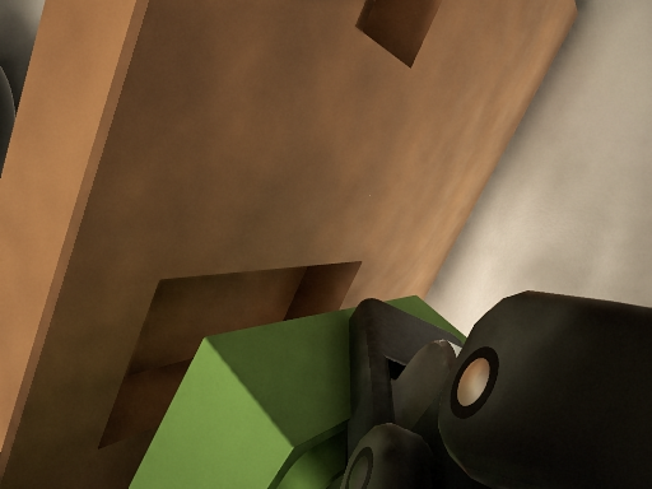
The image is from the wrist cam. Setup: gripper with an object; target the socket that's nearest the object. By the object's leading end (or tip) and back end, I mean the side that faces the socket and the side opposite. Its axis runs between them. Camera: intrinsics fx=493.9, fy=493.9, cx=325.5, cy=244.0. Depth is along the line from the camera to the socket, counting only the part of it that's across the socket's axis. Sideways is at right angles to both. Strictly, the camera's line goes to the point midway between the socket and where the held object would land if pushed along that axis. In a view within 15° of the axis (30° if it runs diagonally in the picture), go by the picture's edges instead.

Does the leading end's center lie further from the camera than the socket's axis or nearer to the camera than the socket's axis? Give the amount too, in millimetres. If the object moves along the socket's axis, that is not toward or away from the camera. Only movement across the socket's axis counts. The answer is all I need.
2 mm nearer
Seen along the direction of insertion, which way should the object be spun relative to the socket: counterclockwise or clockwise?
It should be spun clockwise.
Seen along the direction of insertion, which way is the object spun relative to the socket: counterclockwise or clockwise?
It's spun counterclockwise.
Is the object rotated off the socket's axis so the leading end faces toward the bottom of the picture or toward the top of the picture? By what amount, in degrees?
8° up
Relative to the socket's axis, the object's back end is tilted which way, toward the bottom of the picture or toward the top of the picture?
down
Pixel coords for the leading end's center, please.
x=302, y=371
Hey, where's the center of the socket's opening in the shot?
x=259, y=334
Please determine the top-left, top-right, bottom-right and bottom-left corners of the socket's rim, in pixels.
x=159, y=279, x=362, y=260, x=312, y=363, x=97, y=450
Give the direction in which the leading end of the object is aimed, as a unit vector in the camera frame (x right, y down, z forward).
[-0.66, -0.58, 0.48]
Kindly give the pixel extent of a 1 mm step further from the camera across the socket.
2.1
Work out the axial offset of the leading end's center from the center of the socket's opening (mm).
14
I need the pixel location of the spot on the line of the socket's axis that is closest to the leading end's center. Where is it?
x=306, y=373
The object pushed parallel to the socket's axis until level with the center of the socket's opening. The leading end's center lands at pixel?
x=254, y=332
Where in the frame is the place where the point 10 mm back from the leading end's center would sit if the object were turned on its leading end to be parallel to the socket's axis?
x=340, y=403
